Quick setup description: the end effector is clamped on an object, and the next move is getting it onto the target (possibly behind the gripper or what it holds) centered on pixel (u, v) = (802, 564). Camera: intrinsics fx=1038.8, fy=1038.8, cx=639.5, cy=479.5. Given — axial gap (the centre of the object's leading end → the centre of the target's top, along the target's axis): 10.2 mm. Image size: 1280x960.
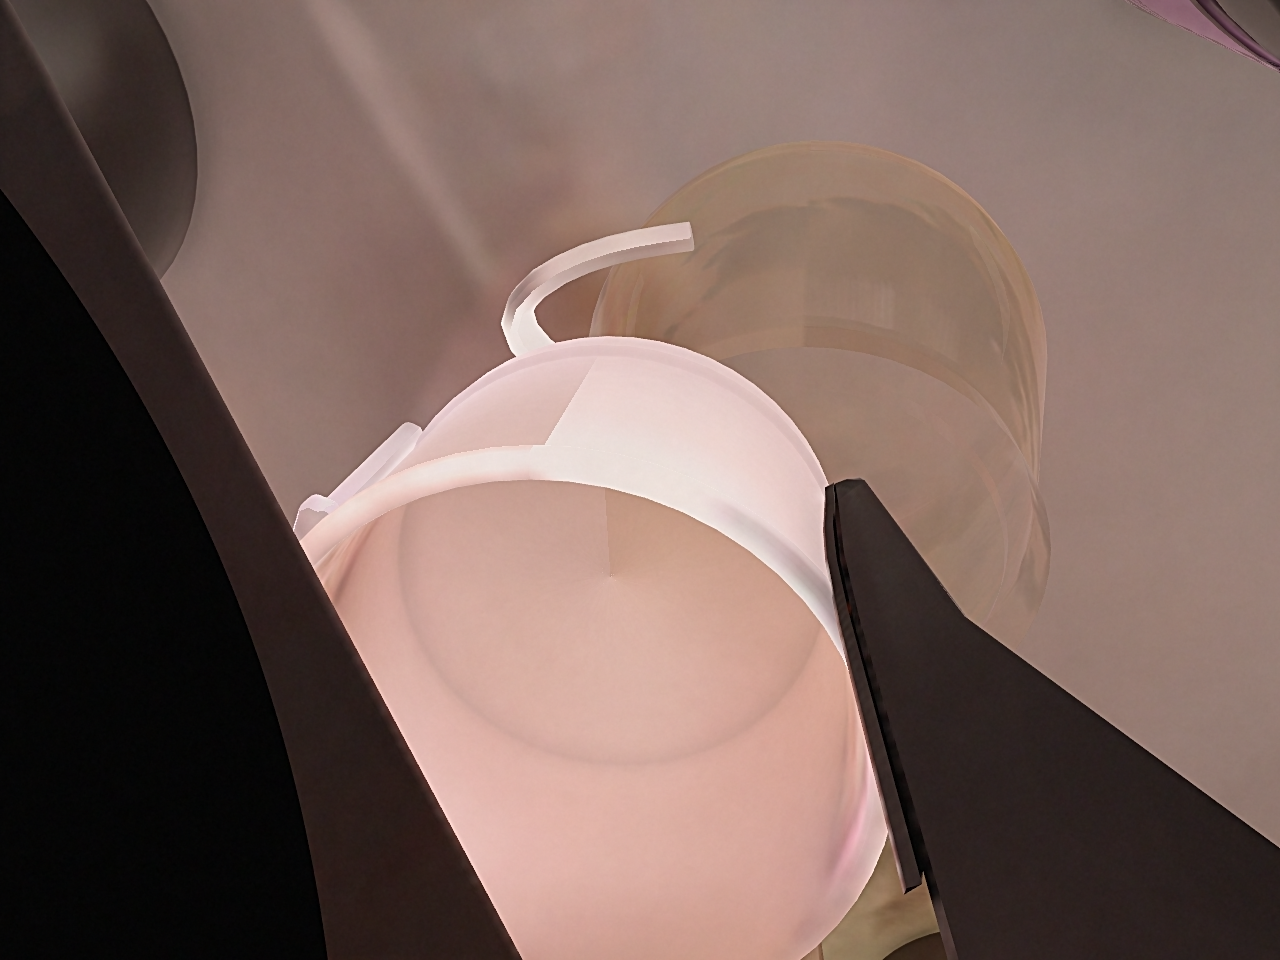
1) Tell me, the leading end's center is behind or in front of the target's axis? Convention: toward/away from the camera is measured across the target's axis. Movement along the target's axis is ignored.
in front
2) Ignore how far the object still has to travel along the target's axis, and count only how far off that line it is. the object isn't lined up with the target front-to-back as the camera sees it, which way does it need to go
back, away from the camera
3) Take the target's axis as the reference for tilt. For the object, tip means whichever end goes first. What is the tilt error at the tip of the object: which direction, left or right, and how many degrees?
Left, 2°
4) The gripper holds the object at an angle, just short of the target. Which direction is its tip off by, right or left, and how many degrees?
Left, 2 degrees
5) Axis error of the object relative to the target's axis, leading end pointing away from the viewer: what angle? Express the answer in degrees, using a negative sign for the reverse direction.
10
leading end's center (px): (618, 549)
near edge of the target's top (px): (849, 348)
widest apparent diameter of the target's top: 479 px
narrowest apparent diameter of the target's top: 389 px
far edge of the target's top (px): (764, 735)
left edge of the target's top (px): (570, 525)
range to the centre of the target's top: 16.2 cm
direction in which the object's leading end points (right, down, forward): [0.10, -0.35, 0.93]
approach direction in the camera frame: [0.15, -0.50, 0.85]
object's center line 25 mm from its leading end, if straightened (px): (583, 661)
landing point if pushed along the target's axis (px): (629, 512)
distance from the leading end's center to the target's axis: 27.6 mm
